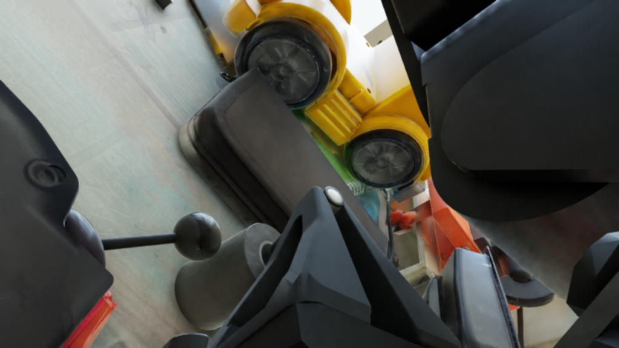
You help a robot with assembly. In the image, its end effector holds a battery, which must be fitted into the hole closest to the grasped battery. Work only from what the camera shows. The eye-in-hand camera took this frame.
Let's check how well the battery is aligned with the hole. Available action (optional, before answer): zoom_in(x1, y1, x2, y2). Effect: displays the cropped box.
zoom_in(230, 210, 330, 310)
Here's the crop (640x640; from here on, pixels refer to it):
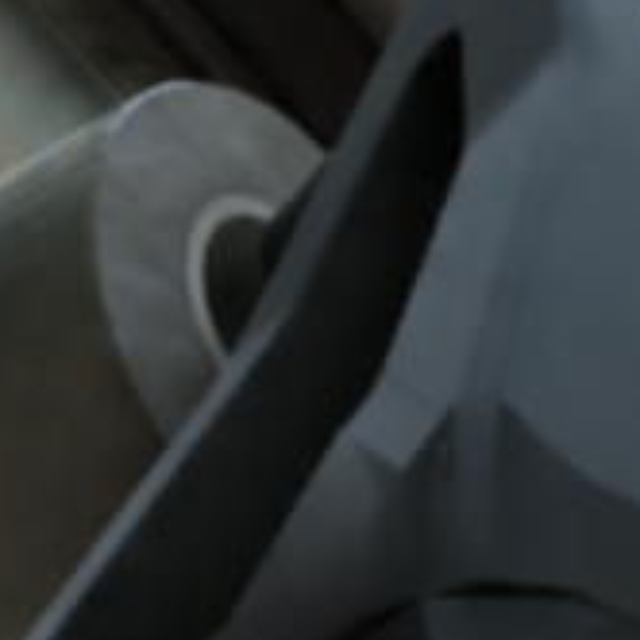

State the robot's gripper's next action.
Tilt the battery's back end 13.6 degrees toward the bottom of the picture and 9.4 degrees further from the camera, pivoting on its leading end. Move the battery 4 mm nearer to the camera. Then push it straight in.
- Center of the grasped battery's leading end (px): (307, 282)
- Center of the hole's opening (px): (273, 310)
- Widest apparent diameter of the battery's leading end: 138 px
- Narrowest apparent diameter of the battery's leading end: 93 px
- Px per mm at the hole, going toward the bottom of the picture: 14.2
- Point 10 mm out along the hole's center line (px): (378, 255)
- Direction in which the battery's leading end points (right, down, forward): [-0.57, 0.64, 0.51]
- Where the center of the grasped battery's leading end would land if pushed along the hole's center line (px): (295, 288)
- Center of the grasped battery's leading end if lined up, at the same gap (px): (284, 303)
